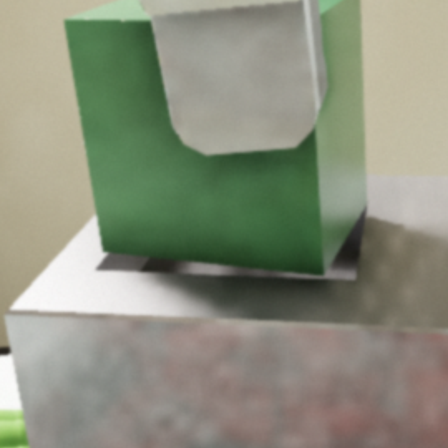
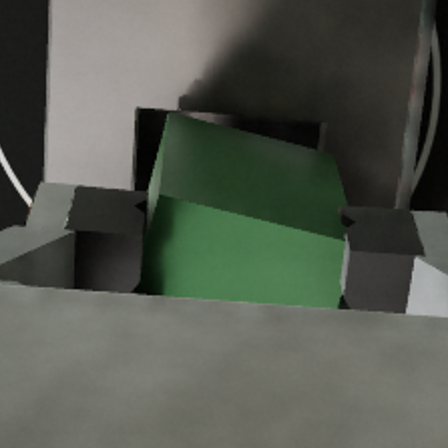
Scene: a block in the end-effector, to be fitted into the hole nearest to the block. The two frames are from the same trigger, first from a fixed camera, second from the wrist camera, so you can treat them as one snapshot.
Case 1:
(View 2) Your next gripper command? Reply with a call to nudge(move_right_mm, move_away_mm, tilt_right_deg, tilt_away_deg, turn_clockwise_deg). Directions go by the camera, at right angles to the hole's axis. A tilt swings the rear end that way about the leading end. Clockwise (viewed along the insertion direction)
nudge(0.1, -0.2, -1, -1, -10)
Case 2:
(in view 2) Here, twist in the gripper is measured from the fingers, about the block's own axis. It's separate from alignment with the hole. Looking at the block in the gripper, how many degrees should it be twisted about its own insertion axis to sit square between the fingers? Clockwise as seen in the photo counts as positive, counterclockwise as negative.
-10°
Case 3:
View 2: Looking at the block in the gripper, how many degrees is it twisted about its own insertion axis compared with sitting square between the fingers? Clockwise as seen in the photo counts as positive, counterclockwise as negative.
10°
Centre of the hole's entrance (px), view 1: [242, 233]
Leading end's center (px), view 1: [240, 226]
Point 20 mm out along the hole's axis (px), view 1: [234, 119]
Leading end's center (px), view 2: [220, 242]
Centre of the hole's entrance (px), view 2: [221, 238]
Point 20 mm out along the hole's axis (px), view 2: [219, 285]
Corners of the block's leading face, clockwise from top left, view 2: [168, 111], [333, 154], [267, 362], [112, 326]
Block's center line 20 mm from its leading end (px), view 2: [220, 293]
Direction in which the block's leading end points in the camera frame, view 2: [-0.03, -0.38, 0.93]
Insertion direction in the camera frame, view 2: [-0.01, -0.35, 0.94]
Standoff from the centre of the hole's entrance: 1 mm
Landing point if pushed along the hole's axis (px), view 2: [220, 239]
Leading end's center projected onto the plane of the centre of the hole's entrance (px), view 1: [241, 232]
